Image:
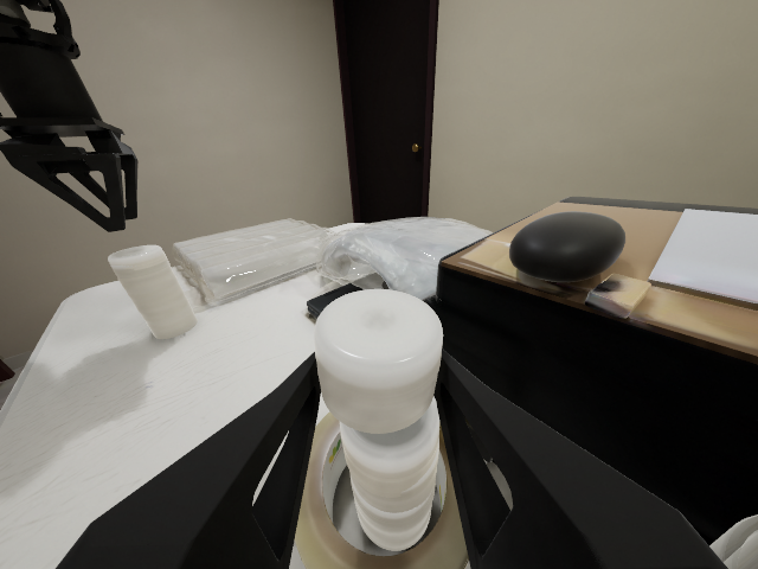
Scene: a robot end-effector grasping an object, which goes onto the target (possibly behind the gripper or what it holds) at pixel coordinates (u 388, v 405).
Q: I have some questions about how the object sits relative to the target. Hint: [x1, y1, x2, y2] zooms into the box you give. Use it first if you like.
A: [220, 280, 470, 530]
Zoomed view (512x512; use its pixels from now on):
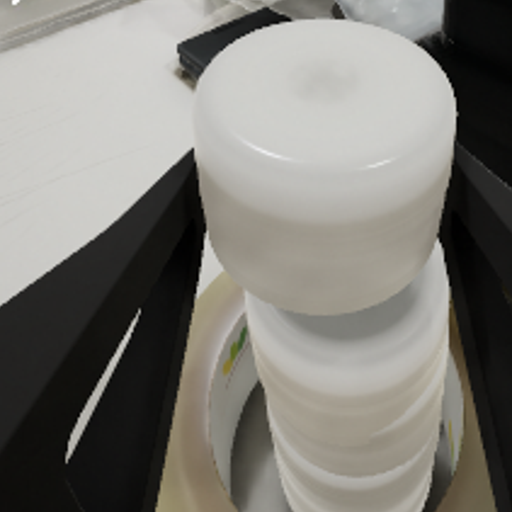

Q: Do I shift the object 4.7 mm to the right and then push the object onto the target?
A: Not yet. Tilt the object's upper end 3.2° to the left, pivoting on its bottom. Then make that move, and slide it straight on.
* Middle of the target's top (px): [345, 257]
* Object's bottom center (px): [322, 197]
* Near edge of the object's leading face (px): [326, 315]
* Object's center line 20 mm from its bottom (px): [323, 133]
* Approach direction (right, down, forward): [0.04, 0.88, 0.47]
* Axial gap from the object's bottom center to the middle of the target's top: 22.3 mm
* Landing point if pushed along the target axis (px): [327, 257]
